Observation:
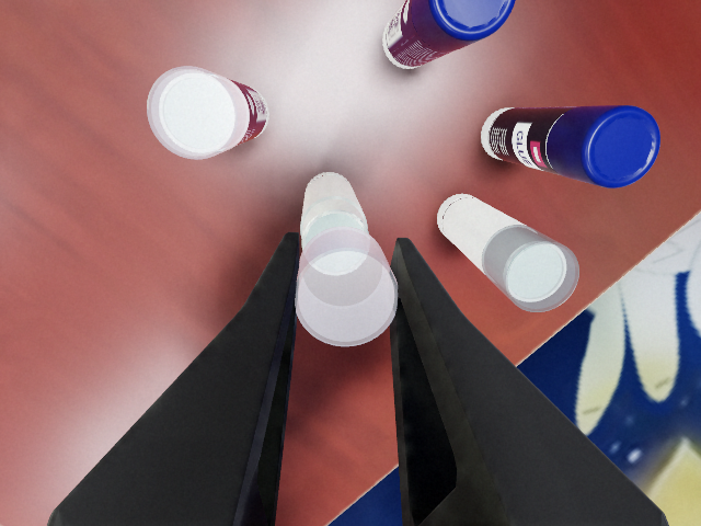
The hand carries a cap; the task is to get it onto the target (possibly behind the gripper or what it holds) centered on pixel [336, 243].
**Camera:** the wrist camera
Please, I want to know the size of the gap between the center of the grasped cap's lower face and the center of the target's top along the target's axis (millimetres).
19.6 mm
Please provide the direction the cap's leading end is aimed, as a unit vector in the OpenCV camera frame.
[-0.06, -0.28, 0.96]
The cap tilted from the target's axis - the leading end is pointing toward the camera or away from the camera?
Away
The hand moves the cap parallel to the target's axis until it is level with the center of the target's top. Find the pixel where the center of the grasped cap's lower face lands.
(339, 249)
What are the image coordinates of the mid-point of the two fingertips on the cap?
(346, 250)
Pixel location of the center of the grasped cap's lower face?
(342, 268)
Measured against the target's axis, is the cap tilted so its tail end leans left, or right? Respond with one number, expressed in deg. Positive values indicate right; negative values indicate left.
0
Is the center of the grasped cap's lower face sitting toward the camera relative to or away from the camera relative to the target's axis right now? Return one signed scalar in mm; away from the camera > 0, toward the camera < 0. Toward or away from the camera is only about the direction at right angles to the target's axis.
2.1
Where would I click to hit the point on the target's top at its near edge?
(330, 209)
